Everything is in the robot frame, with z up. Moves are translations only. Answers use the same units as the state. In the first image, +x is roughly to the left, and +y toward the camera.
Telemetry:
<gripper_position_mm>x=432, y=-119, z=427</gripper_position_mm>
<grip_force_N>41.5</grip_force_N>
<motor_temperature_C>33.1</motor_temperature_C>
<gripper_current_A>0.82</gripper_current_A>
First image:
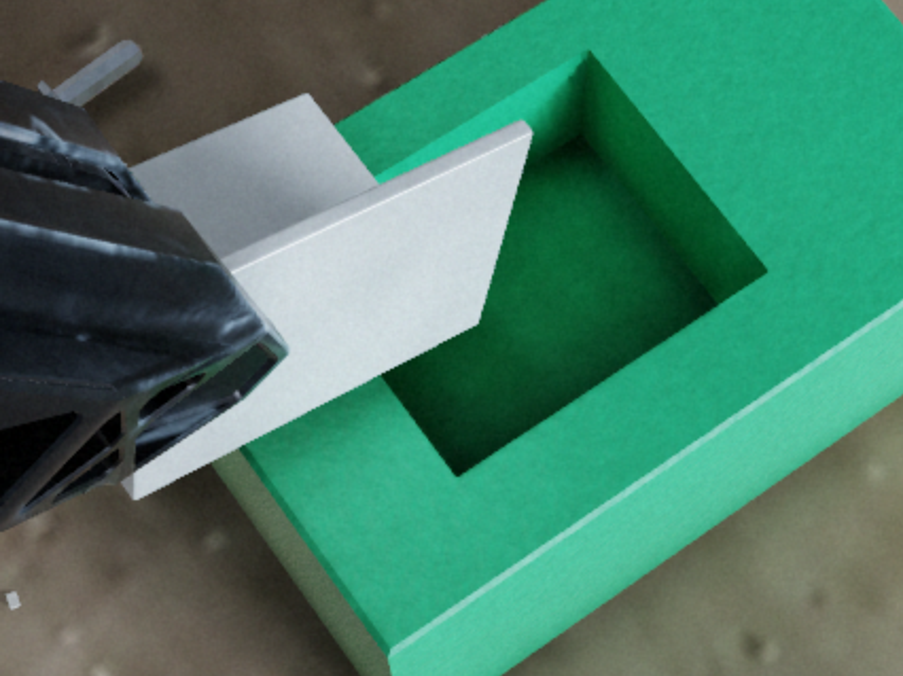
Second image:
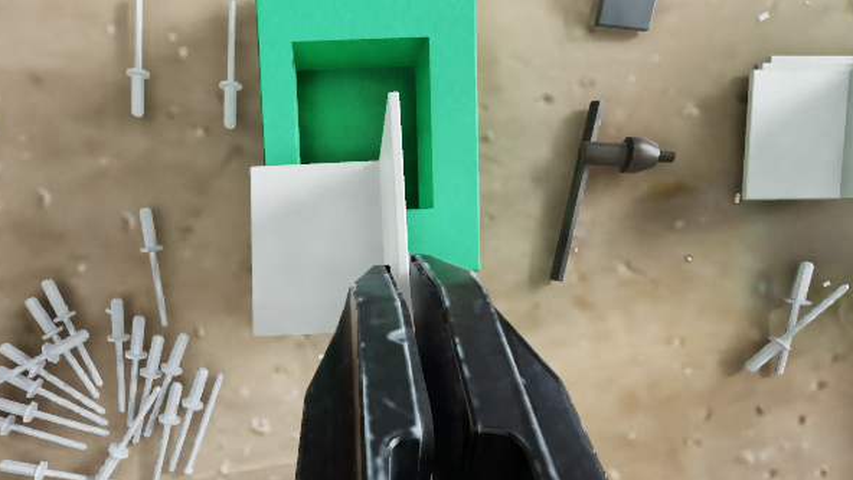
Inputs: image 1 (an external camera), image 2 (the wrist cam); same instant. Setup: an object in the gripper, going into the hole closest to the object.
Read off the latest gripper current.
0.82 A

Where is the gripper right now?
x=432, y=-119, z=427

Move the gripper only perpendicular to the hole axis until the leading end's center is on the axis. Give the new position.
x=400, y=-127, z=427

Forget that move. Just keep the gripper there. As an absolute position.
x=432, y=-119, z=427
